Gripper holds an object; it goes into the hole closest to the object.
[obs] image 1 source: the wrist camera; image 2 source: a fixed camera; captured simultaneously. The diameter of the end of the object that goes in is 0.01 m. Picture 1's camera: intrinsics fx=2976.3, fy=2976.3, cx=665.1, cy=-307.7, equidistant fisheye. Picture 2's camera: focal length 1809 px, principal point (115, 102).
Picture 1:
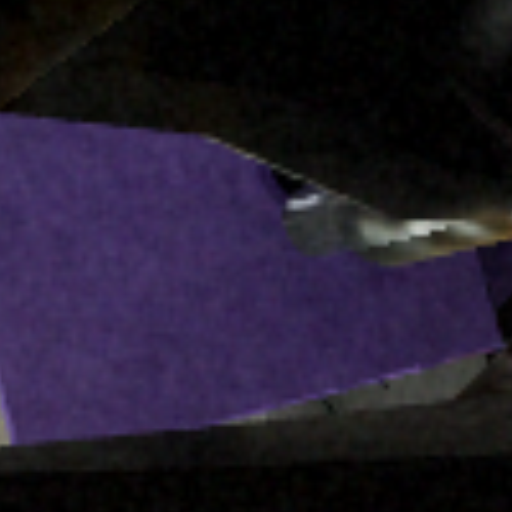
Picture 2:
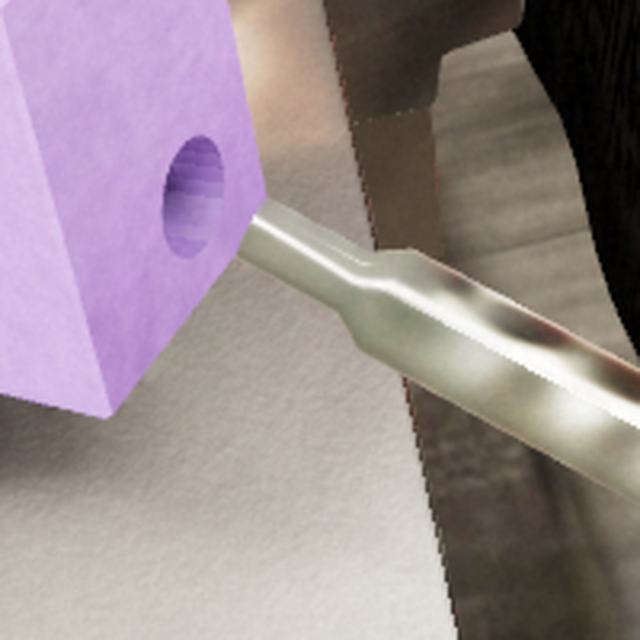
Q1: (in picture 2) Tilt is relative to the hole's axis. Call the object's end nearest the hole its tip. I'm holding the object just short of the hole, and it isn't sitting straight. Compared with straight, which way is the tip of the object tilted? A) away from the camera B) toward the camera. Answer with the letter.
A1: B
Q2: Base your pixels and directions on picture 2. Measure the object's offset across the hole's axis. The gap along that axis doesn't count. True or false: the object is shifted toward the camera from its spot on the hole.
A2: True
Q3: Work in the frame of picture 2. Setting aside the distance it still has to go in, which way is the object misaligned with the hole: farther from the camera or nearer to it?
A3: Nearer
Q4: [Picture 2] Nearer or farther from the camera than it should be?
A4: nearer
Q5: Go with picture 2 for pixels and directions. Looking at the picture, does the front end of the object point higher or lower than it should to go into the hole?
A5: higher
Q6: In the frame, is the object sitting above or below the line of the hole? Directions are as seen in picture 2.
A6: Below
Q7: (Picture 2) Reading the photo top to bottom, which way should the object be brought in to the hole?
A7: Toward the top
